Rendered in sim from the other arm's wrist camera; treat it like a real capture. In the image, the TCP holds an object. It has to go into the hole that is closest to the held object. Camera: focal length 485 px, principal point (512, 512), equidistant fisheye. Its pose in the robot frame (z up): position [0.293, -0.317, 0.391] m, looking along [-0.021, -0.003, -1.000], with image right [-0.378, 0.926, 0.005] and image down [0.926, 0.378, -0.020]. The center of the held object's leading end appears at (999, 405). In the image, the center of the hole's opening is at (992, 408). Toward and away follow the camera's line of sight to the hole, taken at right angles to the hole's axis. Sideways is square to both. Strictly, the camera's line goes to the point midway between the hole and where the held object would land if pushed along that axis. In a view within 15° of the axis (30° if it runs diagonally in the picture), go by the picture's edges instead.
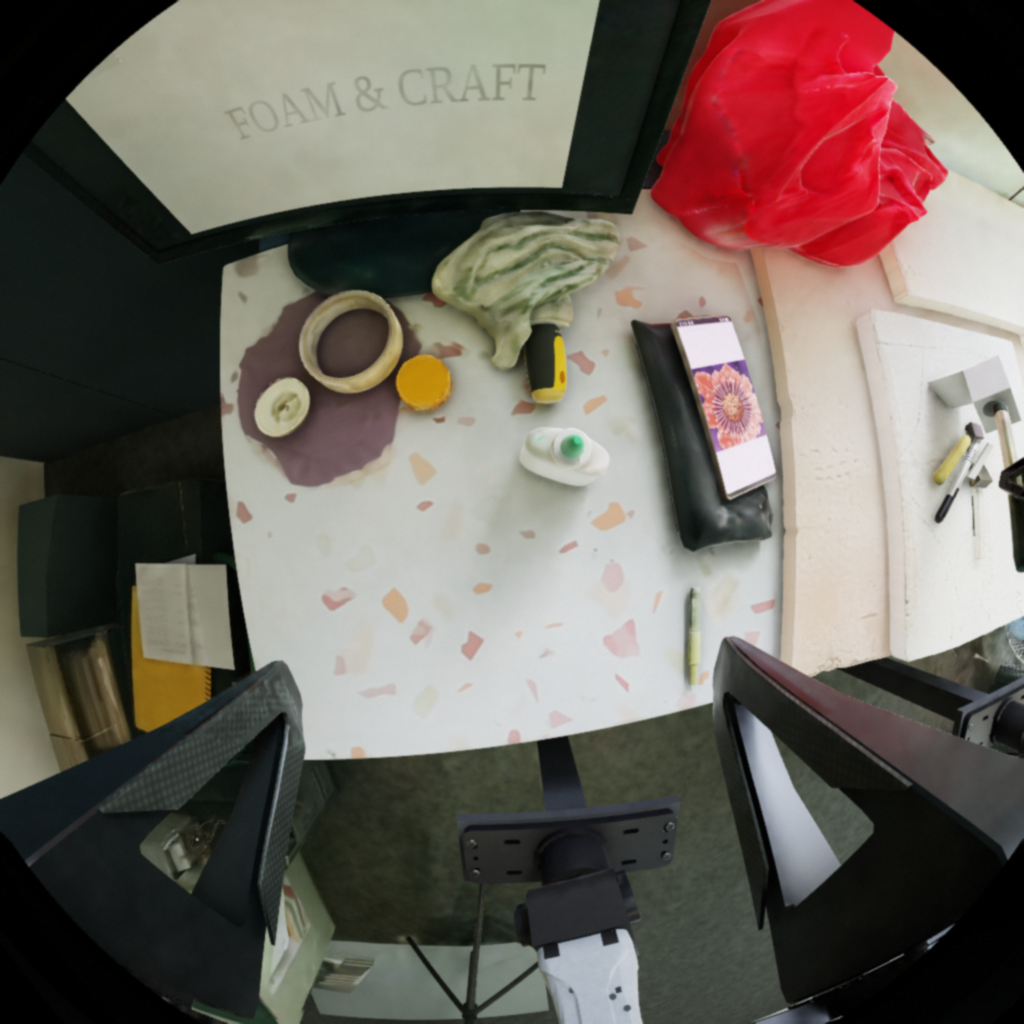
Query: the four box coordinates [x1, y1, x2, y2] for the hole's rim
[982, 400, 1002, 416]
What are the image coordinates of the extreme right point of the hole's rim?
(1001, 405)
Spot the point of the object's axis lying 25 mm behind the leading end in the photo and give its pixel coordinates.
(1004, 428)
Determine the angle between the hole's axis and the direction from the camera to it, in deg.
49
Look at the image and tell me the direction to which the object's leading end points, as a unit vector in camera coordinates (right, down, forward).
[0.38, -0.86, 0.35]
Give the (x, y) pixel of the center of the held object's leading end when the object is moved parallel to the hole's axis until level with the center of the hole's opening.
(998, 402)
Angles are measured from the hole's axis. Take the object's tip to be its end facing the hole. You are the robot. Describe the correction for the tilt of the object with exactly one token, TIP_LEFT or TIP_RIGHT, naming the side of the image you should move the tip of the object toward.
TIP_LEFT
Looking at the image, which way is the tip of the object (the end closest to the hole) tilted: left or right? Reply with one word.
right
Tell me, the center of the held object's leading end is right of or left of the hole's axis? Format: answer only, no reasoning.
Right
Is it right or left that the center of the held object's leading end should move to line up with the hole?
Left
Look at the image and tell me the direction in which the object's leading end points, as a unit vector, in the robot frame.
[-0.94, 0.03, -0.33]
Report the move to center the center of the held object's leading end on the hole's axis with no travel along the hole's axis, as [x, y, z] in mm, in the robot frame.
[3.7, 2.1, -8.7]
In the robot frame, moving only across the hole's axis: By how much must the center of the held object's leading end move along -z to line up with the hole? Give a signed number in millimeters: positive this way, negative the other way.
8.7
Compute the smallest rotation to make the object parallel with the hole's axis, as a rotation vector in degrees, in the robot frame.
[-1, -3, 1]
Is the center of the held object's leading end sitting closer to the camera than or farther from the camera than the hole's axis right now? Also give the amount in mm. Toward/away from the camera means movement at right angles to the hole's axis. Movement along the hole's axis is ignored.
5.5 mm closer
